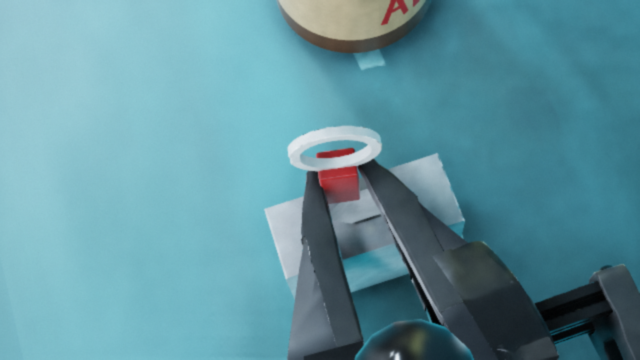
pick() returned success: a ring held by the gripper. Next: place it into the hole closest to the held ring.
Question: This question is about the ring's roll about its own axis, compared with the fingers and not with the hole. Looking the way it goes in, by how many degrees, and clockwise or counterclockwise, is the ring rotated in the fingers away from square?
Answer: It's rotated 12° clockwise away from square.
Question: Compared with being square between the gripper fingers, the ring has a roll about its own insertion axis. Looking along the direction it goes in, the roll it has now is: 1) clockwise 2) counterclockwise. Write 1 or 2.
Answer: 1
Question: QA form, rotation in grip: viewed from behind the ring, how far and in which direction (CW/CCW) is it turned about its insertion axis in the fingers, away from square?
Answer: 12° CW
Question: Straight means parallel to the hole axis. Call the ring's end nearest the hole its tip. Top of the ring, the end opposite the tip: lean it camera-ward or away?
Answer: Away
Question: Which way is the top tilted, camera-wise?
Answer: Toward the camera.
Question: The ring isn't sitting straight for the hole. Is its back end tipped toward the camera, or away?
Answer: Toward
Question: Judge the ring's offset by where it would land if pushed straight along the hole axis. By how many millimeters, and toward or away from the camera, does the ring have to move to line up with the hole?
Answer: 6.3 mm toward the camera.
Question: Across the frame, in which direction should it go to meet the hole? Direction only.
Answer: right
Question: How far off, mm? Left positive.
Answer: 9.4 mm
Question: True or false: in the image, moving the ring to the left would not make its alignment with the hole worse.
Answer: False
